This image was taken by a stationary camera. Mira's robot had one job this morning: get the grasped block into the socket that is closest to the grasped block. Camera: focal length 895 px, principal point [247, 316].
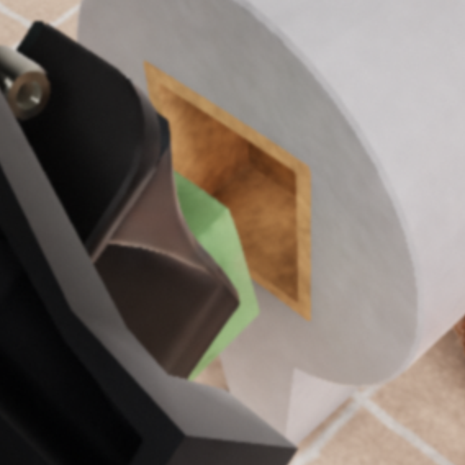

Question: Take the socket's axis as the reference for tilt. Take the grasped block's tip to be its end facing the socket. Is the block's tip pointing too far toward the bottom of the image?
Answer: No

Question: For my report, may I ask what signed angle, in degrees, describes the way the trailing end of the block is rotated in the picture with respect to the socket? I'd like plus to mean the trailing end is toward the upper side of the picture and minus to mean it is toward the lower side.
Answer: -7°

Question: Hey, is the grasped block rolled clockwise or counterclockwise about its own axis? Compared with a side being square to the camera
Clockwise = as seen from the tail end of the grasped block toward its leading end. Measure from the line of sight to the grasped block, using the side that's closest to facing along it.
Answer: Counterclockwise

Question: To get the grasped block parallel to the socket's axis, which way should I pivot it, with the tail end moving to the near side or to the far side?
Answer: Near side

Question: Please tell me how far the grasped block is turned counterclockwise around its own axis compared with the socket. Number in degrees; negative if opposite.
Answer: 0

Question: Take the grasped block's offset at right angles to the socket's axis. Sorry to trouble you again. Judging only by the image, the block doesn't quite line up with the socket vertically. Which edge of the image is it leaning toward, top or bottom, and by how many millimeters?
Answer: Top, 1.7 mm
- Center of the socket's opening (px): [230, 196]
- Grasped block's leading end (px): [185, 217]
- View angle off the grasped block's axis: 74°
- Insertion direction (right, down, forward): [0.72, -0.58, 0.38]
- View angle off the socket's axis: 64°
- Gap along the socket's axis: 10.9 mm
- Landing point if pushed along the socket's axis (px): [227, 187]
